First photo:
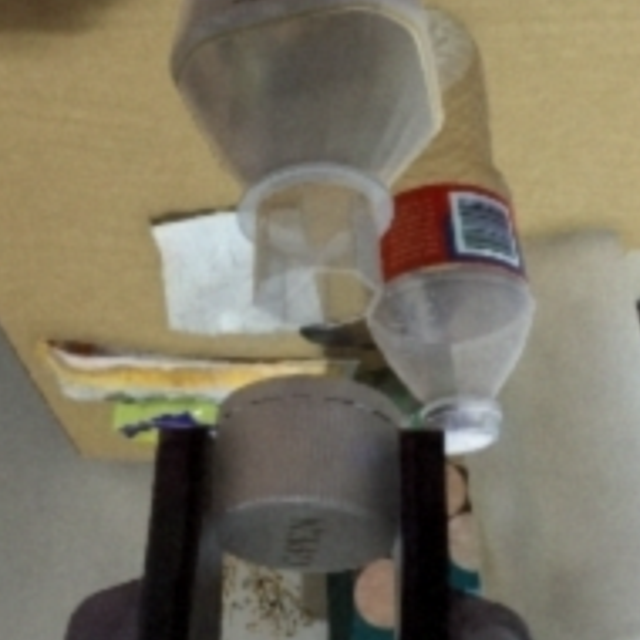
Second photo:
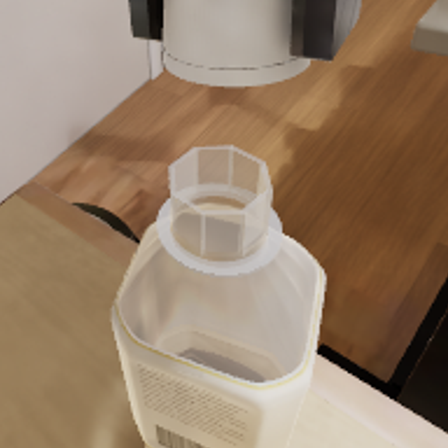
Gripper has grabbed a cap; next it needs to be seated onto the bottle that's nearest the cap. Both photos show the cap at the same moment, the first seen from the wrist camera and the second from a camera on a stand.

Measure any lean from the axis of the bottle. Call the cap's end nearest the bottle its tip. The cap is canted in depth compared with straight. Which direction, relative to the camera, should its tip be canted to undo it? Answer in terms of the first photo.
Toward the camera

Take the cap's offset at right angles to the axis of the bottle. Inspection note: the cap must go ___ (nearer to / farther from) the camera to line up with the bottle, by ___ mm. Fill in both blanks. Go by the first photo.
Farther from, 10.3 mm

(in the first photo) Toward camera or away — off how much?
10.3 mm toward the camera.

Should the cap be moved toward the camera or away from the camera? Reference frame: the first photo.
away from the camera

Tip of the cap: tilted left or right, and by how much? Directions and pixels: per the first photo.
Right by 4°

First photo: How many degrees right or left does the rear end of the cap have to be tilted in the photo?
4° right.

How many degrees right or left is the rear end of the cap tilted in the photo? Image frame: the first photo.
4° left.

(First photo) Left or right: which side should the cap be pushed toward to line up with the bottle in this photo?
right

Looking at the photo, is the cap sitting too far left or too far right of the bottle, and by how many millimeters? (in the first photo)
Too far left, 2.2 mm

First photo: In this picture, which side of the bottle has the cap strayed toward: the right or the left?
It has strayed toward the left.
